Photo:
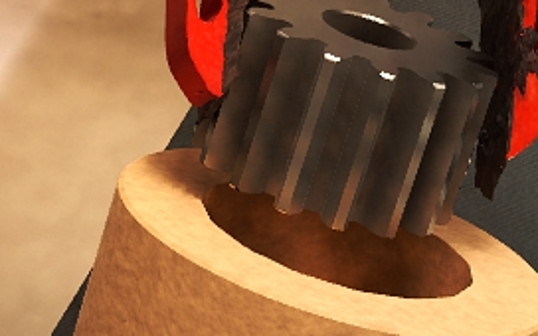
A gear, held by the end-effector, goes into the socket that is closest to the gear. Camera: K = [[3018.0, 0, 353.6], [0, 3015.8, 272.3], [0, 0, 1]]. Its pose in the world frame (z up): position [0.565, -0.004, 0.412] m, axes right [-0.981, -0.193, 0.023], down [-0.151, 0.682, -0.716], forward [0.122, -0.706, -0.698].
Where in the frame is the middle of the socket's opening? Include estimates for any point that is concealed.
[338, 237]

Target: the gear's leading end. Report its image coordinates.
[320, 179]

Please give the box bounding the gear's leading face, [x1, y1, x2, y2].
[190, 122, 446, 239]

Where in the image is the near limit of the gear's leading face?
[306, 221]

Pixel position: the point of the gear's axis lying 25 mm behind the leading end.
[368, 33]

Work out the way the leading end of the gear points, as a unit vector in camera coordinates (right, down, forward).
[-0.30, 0.89, 0.34]

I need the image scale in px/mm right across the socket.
6.4

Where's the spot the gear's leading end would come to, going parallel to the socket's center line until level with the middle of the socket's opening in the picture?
[309, 214]

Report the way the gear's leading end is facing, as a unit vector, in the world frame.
[0.20, 0.42, -0.88]

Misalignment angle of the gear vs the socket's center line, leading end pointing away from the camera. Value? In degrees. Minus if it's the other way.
1

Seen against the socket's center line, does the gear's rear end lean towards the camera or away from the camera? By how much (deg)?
Towards, 1°

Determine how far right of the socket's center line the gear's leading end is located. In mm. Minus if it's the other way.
-5

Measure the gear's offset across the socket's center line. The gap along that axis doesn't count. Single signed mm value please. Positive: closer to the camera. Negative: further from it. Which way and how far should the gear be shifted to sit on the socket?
7

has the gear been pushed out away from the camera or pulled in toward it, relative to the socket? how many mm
pushed out away from the camera, 7 mm

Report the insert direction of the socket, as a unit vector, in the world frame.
[0.19, 0.44, -0.88]
